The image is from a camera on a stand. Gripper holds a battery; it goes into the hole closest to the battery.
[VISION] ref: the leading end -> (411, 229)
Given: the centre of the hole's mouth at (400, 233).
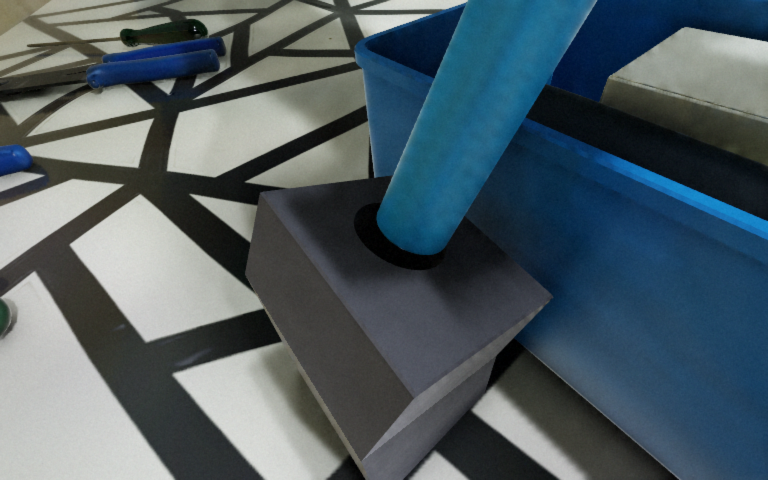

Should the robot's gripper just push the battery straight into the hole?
Yes. It's lined up and straight, so push it straight in.
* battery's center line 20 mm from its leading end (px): (447, 159)
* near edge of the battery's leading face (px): (400, 250)
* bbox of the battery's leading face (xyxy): [375, 205, 445, 256]
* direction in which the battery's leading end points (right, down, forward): [-0.34, 0.72, 0.61]
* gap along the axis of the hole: 1.3 mm
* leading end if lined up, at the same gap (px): (402, 229)
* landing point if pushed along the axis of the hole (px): (409, 233)
